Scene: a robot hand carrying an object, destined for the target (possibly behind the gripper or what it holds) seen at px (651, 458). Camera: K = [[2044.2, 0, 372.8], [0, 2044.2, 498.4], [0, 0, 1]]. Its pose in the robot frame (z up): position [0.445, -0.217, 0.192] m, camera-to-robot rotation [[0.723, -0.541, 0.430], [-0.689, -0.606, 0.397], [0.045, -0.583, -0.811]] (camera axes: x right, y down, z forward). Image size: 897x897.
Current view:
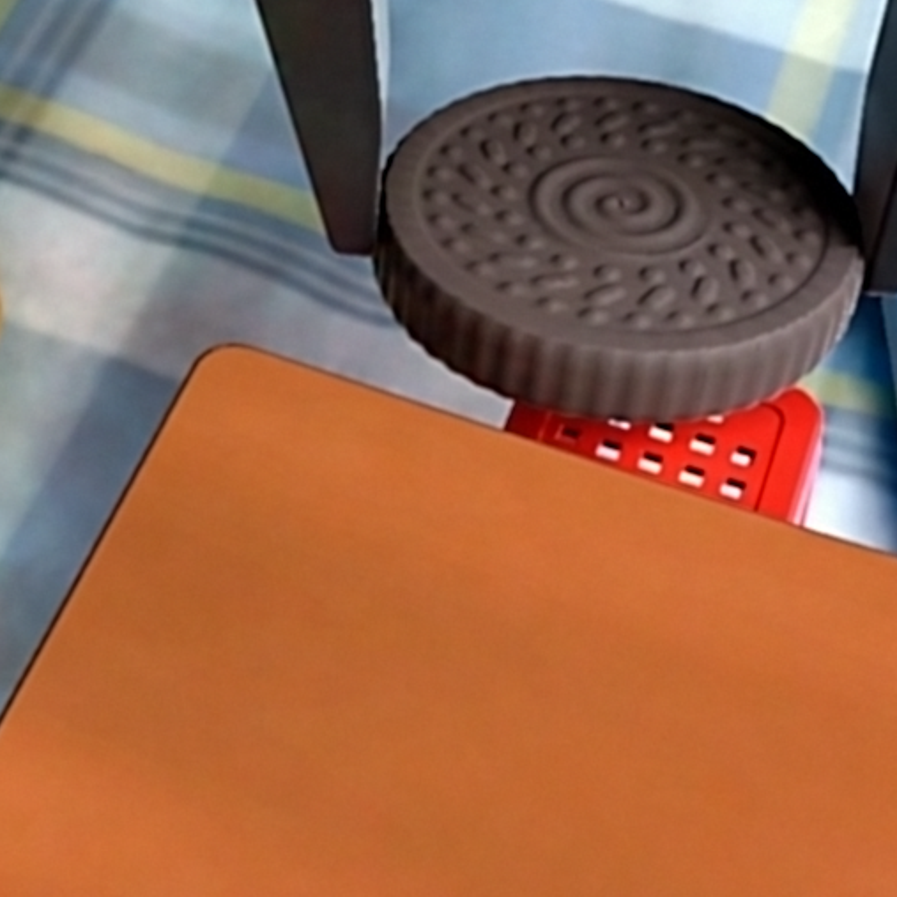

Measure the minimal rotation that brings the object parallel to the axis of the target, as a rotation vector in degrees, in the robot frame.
[7, -8, 0]
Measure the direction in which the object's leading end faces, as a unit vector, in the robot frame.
[-0.14, -0.12, -0.98]
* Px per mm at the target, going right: 10.8
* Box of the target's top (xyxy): [456, 306, 835, 627]
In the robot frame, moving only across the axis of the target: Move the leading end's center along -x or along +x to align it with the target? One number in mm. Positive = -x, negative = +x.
9
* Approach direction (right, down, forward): [-0.05, 0.58, 0.81]
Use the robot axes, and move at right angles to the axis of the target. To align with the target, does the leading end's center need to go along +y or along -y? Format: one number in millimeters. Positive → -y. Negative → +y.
15
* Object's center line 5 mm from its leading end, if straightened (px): (616, 237)
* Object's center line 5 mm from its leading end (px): (616, 230)
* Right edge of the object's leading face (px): (849, 319)
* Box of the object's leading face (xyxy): [371, 140, 847, 430]
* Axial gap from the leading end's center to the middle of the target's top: 6 mm
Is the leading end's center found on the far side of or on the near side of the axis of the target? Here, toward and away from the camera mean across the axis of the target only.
Far side
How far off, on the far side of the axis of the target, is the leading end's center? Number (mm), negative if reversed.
16
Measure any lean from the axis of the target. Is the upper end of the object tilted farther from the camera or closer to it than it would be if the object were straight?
farther
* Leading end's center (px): (608, 273)
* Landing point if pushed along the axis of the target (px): (599, 317)
